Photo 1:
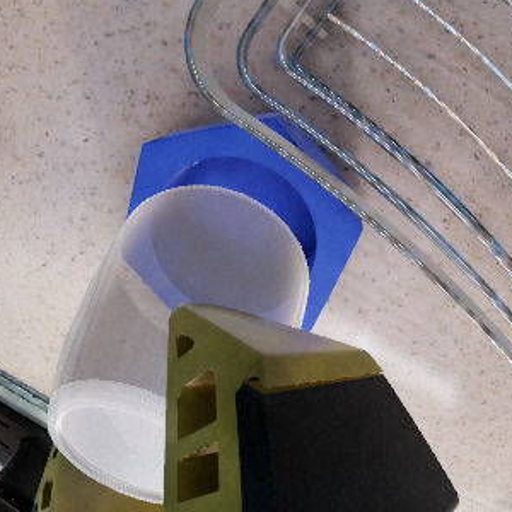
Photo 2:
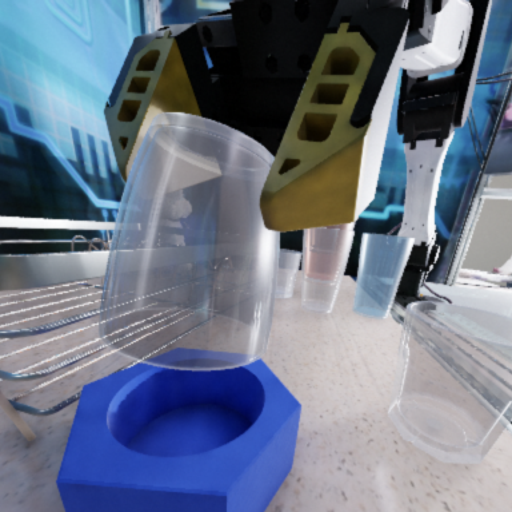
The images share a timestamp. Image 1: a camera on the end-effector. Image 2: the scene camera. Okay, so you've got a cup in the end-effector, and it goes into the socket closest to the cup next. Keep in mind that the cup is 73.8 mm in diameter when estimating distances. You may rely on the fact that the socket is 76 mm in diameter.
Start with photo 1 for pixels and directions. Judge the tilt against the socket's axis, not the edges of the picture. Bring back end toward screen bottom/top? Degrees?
Toward screen top, 8°
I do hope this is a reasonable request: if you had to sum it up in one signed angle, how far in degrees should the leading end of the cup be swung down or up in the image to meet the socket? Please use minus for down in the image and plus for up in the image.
-8°
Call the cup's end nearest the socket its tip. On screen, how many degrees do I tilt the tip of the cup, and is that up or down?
8°, down
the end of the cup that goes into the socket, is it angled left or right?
left
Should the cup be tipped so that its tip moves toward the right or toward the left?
Its tip should move toward the right.
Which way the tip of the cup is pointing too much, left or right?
It points too much to the left.
